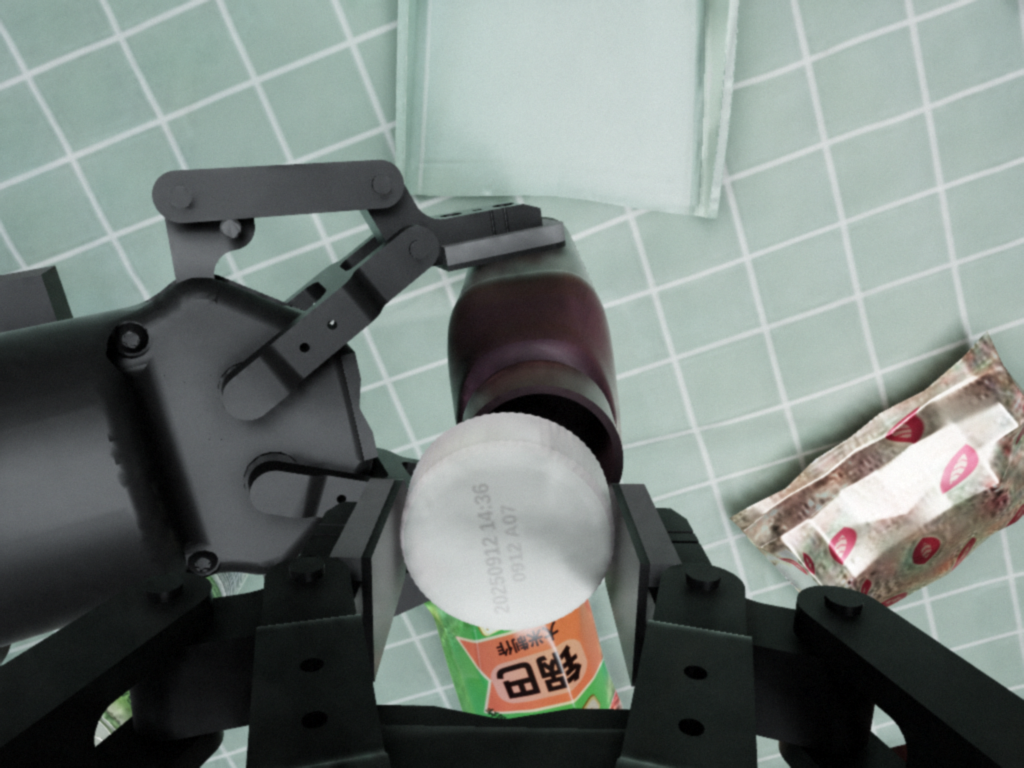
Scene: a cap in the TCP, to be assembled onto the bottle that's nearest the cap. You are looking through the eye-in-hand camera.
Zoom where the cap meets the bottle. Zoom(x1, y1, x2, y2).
zoom(260, 270, 630, 640)
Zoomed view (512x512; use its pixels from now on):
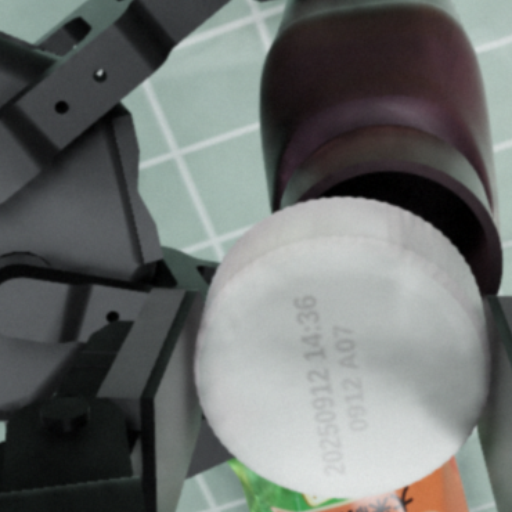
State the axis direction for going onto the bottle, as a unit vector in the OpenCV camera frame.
[0.00, -0.32, 0.95]
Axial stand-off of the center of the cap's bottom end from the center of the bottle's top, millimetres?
3.4 mm
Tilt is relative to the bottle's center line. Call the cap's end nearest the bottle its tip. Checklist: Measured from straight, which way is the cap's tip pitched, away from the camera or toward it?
The tip is pitched 1.6° toward the camera.
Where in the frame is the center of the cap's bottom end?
(344, 323)
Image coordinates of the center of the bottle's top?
(387, 268)
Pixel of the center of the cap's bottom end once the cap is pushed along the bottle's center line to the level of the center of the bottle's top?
(344, 312)
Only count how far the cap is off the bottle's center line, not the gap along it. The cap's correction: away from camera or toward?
Toward the camera.
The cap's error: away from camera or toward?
Away from the camera.
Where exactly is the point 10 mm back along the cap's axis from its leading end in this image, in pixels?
(342, 358)
